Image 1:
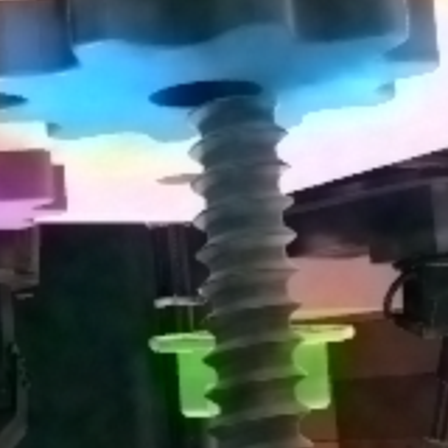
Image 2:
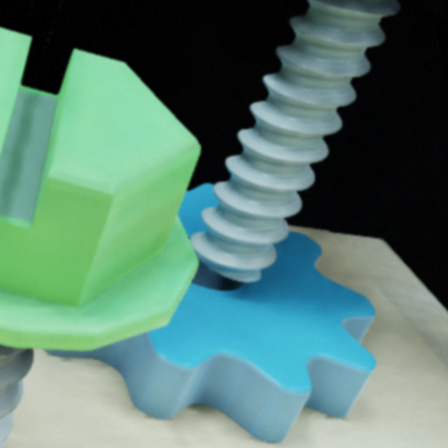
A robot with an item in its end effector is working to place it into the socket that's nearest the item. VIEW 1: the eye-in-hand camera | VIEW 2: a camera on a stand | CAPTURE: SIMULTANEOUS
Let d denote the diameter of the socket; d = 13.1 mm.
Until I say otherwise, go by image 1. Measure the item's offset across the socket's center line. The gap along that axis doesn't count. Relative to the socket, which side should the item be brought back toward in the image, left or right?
Left

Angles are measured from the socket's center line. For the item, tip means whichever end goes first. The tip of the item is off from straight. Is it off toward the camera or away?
away

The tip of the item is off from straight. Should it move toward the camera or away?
toward

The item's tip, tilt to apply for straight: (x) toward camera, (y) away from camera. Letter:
x
